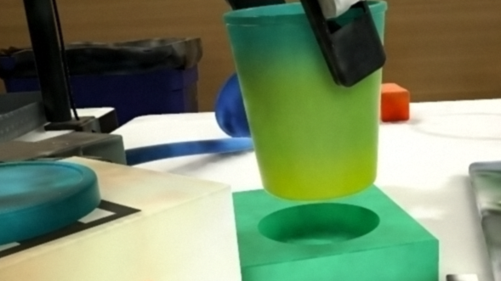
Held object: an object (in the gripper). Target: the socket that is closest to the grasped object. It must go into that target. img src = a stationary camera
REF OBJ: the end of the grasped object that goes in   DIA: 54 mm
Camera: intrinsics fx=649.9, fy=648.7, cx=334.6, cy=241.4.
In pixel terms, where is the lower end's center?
[319, 183]

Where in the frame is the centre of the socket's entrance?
[318, 221]

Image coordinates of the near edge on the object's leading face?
[321, 202]

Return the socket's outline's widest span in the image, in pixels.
123

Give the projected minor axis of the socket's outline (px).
41

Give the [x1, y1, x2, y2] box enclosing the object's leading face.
[263, 166, 376, 203]

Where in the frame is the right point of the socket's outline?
[379, 218]

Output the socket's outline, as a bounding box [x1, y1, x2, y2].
[257, 202, 379, 244]

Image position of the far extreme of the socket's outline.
[317, 203]

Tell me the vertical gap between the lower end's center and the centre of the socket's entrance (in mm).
21

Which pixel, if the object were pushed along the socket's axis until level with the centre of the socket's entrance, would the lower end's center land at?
[322, 226]

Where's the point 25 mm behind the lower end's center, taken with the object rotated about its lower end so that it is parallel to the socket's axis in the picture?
[316, 128]

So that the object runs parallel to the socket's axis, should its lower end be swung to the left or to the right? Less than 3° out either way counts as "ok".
ok

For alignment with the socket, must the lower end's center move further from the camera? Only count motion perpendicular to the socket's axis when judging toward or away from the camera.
yes

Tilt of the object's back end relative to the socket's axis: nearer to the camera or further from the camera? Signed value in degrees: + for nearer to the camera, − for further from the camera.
2

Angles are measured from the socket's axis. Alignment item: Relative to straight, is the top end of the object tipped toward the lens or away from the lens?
The top end is tipped 2° toward the lens.
